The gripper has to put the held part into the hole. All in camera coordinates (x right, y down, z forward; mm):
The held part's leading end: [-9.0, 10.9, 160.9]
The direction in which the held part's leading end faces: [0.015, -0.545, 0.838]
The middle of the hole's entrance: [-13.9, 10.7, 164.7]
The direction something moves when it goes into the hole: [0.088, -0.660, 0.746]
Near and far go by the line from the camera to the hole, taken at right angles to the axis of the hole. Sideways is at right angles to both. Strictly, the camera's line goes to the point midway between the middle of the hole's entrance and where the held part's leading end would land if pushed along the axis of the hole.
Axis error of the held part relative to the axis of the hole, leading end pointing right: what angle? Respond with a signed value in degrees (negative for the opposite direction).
-2.5

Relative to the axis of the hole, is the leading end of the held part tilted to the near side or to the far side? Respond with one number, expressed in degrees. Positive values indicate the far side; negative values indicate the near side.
9.1

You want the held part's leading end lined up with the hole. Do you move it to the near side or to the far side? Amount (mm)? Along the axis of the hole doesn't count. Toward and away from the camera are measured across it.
Far side, 3.3 mm

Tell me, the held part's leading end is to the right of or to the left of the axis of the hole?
Right
